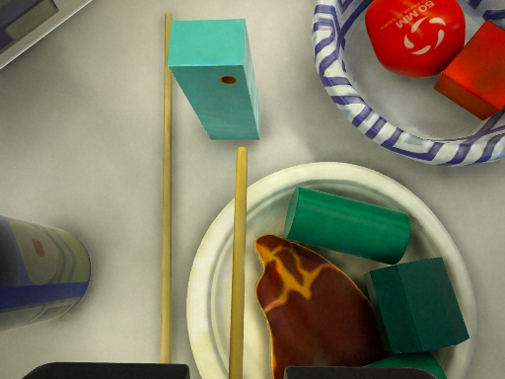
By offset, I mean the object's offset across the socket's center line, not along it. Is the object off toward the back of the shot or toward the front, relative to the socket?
Toward the back
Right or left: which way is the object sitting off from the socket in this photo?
right
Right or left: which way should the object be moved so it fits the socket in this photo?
left
